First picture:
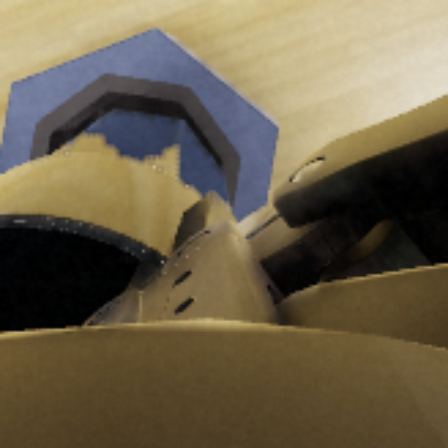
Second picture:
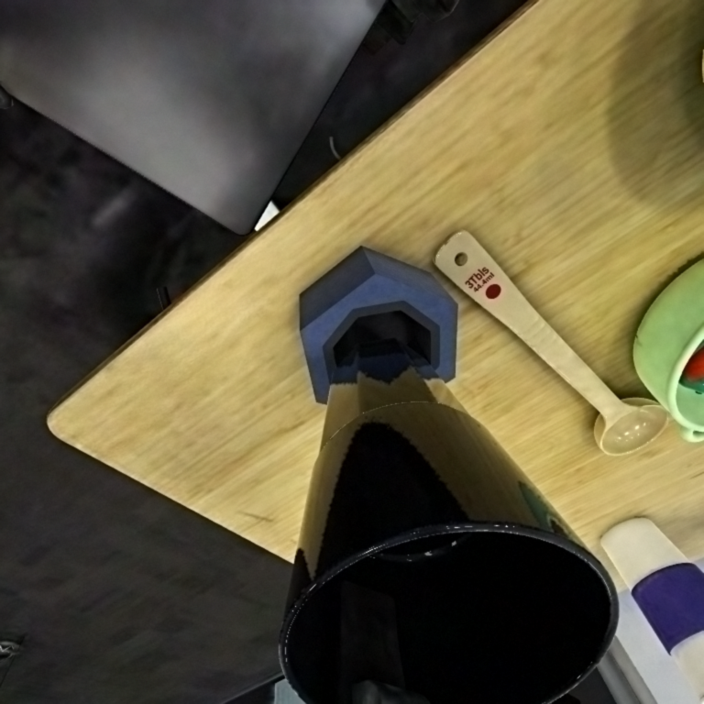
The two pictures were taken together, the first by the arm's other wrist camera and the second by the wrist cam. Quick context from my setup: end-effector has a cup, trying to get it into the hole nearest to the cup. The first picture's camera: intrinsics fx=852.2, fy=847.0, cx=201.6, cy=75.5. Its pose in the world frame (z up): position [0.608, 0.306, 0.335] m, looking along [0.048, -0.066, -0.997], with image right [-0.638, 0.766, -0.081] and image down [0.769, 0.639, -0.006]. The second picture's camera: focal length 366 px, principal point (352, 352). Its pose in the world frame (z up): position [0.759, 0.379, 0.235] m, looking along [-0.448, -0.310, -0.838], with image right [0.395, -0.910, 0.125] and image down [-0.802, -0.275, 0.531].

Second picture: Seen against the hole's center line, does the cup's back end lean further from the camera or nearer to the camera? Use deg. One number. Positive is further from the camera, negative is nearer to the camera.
-10
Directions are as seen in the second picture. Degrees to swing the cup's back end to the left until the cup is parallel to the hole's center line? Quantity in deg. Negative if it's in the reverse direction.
-1
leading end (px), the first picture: (137, 192)
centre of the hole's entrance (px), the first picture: (130, 182)
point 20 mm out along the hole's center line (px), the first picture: (119, 190)
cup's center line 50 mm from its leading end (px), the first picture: (112, 254)
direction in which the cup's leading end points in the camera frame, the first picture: [0.05, -0.17, 0.98]
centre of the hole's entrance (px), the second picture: (383, 356)
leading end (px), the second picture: (380, 382)
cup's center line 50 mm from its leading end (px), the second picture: (395, 436)
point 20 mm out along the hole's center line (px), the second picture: (390, 376)
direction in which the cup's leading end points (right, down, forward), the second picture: [-0.05, -0.39, 0.92]
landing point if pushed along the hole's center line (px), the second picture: (373, 359)
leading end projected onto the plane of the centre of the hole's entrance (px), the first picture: (148, 183)
